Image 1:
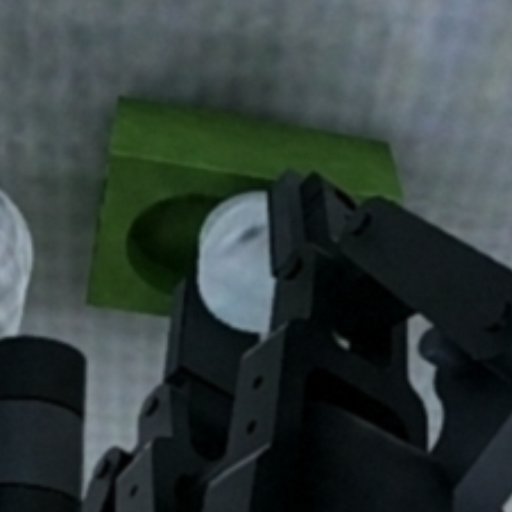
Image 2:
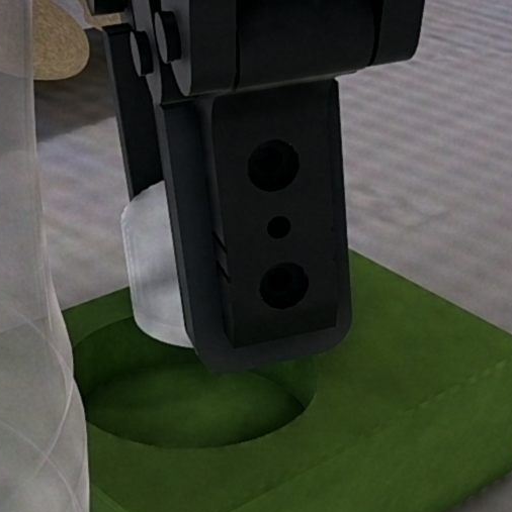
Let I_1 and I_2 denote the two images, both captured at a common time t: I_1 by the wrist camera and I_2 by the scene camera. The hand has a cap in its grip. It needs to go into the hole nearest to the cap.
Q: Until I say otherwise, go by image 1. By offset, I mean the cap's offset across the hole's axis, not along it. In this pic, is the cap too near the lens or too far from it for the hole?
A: Too near
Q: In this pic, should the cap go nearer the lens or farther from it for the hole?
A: Farther
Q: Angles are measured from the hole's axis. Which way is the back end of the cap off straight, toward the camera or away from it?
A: Toward the camera, by 8.8°.
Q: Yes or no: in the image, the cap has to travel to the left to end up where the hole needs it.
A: Yes
